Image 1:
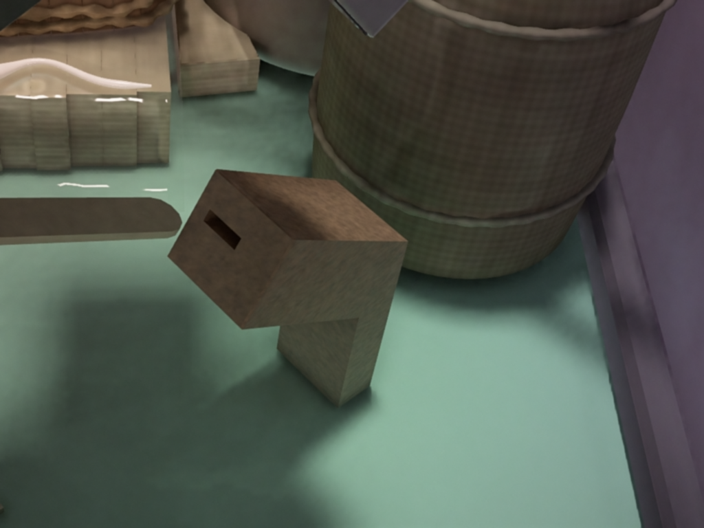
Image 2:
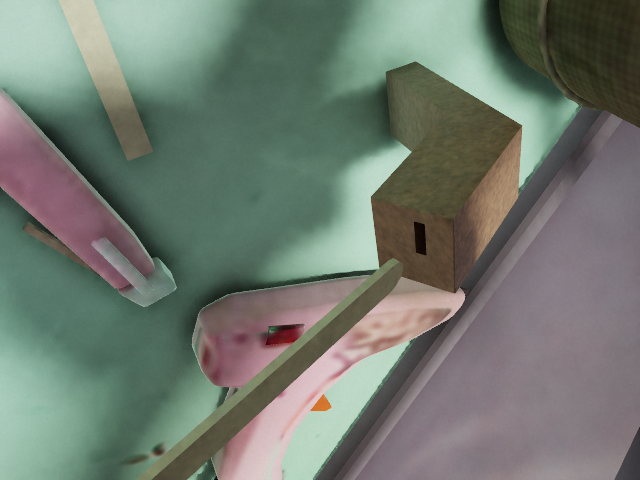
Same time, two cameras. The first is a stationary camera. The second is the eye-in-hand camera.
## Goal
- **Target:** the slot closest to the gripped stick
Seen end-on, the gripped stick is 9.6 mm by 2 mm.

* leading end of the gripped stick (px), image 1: [177, 217]
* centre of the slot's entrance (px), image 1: [222, 229]
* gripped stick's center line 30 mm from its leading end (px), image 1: [51, 220]
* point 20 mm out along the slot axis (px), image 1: [158, 227]
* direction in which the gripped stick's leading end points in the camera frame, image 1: [0.65, -0.05, 0.76]
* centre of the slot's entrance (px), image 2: [420, 238]
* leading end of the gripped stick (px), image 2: [399, 267]
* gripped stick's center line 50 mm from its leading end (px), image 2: [254, 397]
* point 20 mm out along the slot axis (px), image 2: [382, 287]
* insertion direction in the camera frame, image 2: [0.55, -0.59, 0.59]
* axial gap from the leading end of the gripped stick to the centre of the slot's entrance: 13.7 mm
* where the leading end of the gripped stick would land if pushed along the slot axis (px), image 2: [425, 234]
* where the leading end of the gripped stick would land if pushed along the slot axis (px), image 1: [219, 218]
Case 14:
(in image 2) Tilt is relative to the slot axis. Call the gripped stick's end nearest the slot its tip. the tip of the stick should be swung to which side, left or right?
left
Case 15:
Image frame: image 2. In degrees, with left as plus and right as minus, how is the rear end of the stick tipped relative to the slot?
+8.2°
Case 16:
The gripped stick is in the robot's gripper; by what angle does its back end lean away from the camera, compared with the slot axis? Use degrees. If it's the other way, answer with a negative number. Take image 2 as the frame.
-1.1
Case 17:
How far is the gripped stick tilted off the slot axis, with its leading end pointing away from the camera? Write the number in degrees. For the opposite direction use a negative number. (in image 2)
1.1
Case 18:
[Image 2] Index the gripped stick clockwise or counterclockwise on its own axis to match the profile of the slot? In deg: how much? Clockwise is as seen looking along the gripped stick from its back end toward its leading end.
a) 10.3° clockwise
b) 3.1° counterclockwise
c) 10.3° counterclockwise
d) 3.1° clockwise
c
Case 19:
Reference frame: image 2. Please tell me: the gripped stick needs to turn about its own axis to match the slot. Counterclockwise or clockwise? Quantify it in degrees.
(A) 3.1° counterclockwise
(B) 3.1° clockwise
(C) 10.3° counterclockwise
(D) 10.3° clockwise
C
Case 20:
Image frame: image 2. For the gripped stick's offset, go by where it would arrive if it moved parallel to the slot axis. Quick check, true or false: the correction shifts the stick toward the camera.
False
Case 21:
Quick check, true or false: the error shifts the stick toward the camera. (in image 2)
True
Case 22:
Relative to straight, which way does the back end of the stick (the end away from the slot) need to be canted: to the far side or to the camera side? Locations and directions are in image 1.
Camera side
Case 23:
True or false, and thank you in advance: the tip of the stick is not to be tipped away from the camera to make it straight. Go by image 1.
False
